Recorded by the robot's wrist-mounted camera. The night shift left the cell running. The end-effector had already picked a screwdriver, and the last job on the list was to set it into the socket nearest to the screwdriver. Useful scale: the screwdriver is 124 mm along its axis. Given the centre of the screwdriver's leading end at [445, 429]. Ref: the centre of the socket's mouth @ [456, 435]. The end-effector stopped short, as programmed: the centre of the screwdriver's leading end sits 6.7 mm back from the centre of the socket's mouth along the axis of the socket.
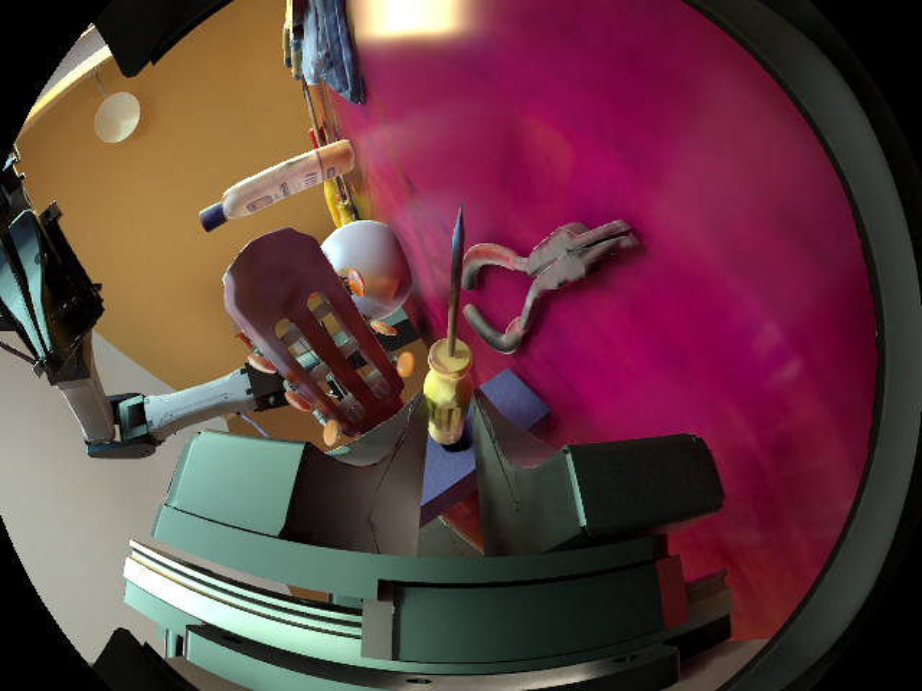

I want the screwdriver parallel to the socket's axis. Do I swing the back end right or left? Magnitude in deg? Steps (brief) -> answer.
Leading end at [445, 429]
50 mm back along its center line: [449, 379]
If it were straight, that would be at [431, 376]
The difference has a component of 16.5 px right
At about 2.56 px/mm, that's 16.5 / 2.56 = 6.4 mm
Its back end leans asin(6.4 / 50) = 7° that way, so its leading end points left
=> 7° left
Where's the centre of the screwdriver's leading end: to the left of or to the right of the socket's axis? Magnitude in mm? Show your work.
Leading end at [445, 429], socket at [456, 435]
Gap along the axis ≈ 6.7 mm
Pushed straight in, it lands at [447, 435]
Its miss has a component of 8.6 px left
Scale that way ≈ 1.88 px/mm
Offset = 8.6 / 1.88 = 4.6 mm
=> 4.6 mm left
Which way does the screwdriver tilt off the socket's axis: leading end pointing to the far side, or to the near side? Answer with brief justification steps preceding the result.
If it were straight, the screwdriver would be seen about 26° from end-on
It's seen about 23° from end-on
Its back end leans 26 - 23 = 3° to the near side, so its leading end points to the far side
=> Far side
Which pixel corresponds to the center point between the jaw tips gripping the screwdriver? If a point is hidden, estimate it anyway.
[449, 385]
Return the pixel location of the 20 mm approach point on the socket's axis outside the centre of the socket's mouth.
[452, 418]
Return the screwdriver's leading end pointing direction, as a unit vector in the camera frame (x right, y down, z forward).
[-0.06, 0.61, 0.79]
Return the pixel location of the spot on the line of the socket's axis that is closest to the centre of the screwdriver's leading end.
[455, 429]
